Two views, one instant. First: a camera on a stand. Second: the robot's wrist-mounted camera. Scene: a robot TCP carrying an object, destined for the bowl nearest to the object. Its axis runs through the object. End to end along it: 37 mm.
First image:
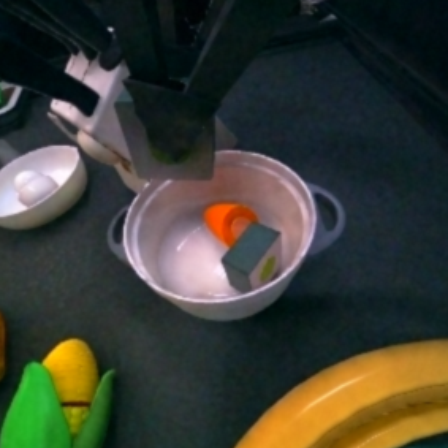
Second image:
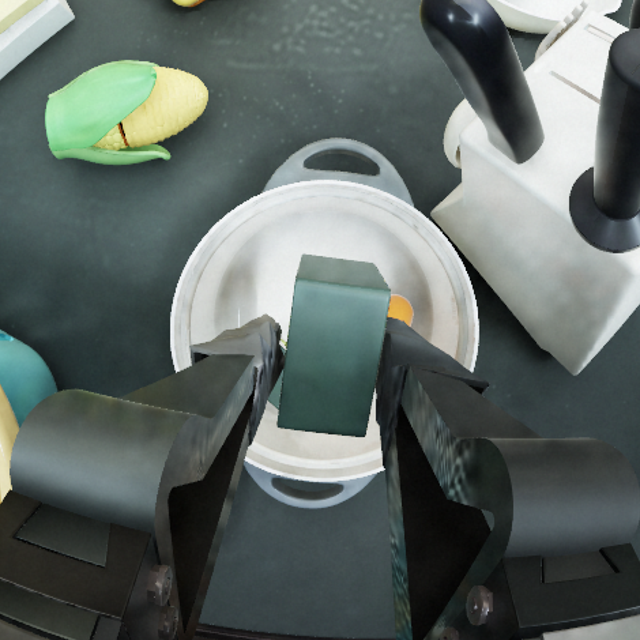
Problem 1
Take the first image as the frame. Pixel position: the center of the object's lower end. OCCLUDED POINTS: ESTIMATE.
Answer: (178, 166)

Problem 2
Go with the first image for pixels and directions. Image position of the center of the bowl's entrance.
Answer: (213, 209)

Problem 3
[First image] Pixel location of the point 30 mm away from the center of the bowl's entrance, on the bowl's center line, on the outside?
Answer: (204, 171)

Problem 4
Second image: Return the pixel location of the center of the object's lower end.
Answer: (329, 318)

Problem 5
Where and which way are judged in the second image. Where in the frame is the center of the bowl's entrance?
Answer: (324, 338)

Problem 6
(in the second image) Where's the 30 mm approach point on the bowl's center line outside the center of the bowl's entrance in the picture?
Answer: (324, 356)

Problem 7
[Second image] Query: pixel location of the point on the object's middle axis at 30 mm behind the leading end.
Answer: (331, 354)

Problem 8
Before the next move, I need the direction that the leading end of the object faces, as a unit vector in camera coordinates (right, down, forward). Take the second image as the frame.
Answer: [0.01, -0.06, 1.00]

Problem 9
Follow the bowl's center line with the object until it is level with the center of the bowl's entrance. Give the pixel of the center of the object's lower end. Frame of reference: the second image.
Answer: (328, 304)

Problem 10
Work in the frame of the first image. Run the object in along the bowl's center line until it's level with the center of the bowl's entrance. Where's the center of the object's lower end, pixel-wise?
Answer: (193, 211)

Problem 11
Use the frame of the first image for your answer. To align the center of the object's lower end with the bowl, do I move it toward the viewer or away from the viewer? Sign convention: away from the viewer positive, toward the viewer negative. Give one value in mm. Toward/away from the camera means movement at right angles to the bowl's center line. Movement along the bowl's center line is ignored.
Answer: -3.2

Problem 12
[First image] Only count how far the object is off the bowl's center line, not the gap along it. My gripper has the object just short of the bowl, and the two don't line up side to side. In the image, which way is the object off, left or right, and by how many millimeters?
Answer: Left, 12.3 mm

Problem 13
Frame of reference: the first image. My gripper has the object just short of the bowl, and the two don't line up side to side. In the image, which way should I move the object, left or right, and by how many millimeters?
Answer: Right, 12.3 mm

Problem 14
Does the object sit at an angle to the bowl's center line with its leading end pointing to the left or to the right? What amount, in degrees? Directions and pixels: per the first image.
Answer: left, 8°

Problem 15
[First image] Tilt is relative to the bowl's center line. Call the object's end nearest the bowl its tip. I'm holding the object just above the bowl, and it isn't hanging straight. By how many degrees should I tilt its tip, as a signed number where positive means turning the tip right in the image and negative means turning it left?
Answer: 8°

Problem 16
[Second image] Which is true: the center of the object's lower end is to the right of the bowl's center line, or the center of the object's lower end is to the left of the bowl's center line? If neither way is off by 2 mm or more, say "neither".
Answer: neither
